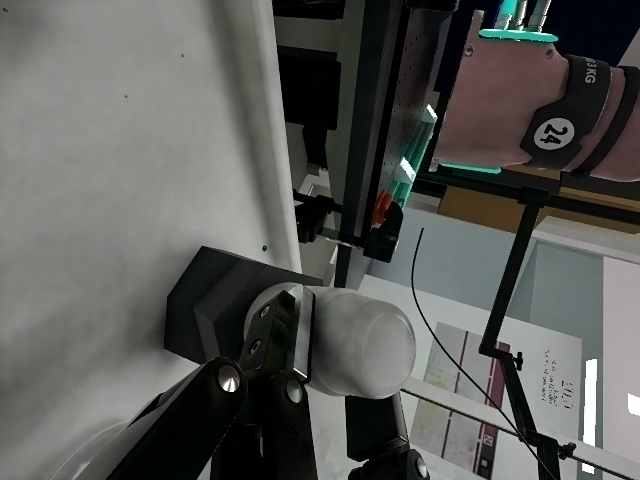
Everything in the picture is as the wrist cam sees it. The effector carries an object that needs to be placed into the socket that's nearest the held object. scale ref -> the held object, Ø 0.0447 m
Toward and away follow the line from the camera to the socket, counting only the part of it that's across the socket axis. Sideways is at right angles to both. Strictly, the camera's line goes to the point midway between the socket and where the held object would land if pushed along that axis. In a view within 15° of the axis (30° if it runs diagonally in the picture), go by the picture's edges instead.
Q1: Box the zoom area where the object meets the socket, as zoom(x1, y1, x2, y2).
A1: zoom(160, 210, 390, 440)
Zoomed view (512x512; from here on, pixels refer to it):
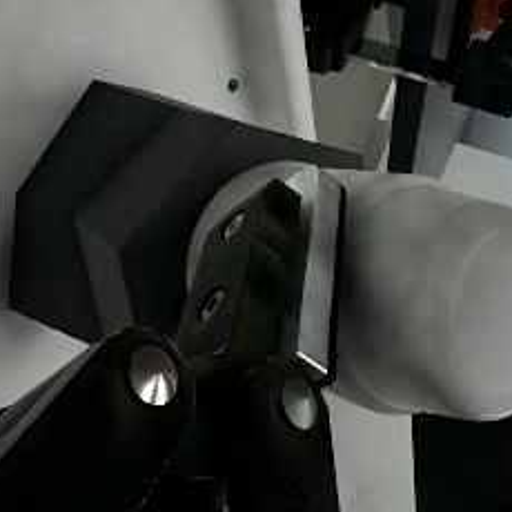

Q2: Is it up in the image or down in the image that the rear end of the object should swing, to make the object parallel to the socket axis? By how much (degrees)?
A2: Down, 7°

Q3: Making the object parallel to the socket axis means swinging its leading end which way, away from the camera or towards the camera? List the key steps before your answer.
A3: If it were straight, the object would be seen about 34° from end-on
It's seen about 28° from end-on
Its rear end leans 34 - 28 = 6° towards the camera, so its leading end points away from the camera
Final answer: Towards

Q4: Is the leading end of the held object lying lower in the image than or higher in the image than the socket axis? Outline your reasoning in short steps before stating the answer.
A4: Leading end at (282, 263), socket at (268, 272)
Gap along the axis ≈ 3.9 mm
Pushed straight in, it lands at (273, 258)
Its miss has a component of 14.2 px up in the image
Scale that way ≈ 4.64 px/mm
Offset = 14.2 / 4.64 = 3.1 mm
Final answer: Higher
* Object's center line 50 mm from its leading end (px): (422, 293)
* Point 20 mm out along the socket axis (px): (316, 298)
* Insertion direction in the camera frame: [-0.58, -0.04, 0.82]
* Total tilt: 10°
